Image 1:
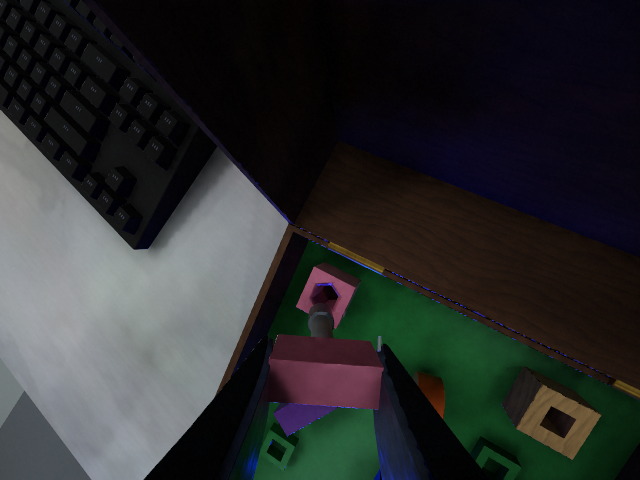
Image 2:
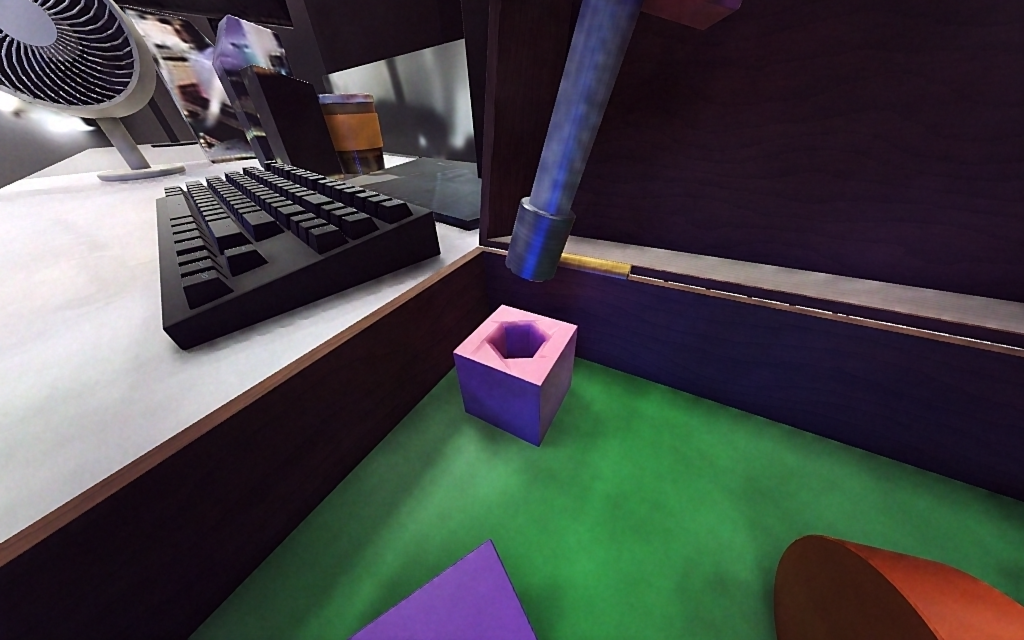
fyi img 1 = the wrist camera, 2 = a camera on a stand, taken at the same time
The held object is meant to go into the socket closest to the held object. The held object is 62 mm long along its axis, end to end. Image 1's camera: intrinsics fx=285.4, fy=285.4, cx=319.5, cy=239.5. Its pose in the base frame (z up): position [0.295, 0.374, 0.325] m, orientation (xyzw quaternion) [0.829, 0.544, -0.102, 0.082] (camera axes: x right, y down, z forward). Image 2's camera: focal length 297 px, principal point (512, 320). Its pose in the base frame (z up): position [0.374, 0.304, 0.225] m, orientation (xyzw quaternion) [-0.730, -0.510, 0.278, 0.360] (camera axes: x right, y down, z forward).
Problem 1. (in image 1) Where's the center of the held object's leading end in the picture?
(320, 314)

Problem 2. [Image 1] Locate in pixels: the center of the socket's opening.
(324, 297)

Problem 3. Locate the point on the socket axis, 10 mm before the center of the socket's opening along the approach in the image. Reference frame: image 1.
(320, 301)

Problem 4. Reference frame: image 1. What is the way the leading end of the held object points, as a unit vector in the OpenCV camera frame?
[-0.02, -0.03, 1.00]

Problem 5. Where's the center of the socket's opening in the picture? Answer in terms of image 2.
(517, 338)

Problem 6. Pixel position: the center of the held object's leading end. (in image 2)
(529, 268)

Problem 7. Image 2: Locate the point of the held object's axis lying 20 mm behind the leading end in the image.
(558, 174)

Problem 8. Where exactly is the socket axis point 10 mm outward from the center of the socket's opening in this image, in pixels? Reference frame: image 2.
(516, 308)

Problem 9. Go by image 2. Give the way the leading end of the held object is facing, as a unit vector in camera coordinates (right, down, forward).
[-0.23, 0.77, 0.59]

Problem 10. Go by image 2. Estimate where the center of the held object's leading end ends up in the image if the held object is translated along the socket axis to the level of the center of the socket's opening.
(529, 345)

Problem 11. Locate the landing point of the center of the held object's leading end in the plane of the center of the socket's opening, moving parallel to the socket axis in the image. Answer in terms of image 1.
(331, 303)

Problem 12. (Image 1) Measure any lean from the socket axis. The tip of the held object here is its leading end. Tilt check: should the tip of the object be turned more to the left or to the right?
right

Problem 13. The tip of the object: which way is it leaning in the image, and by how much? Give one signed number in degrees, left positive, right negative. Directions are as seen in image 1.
16°

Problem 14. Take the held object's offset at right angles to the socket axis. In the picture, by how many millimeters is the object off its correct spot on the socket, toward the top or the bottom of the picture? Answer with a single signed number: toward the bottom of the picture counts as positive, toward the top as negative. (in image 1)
+2.8 mm

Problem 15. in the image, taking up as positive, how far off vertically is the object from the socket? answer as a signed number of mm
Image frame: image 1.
-2.8 mm

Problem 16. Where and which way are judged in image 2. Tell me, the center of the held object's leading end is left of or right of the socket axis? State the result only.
right

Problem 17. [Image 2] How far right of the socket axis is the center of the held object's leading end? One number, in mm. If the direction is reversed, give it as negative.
3.3
